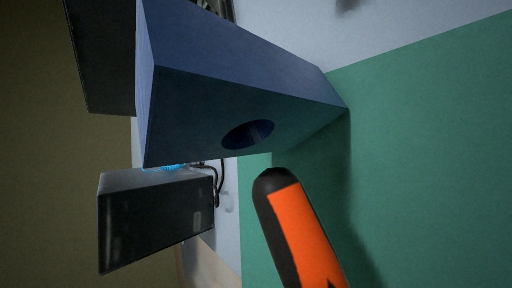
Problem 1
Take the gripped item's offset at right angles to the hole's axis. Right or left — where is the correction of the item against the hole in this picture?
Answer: Left
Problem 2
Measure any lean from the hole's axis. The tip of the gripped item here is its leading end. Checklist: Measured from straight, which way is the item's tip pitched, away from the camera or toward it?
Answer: The tip is pitched 3° toward the camera.
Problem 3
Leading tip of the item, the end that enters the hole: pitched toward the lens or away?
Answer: Toward the lens
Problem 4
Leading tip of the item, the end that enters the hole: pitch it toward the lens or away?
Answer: Away
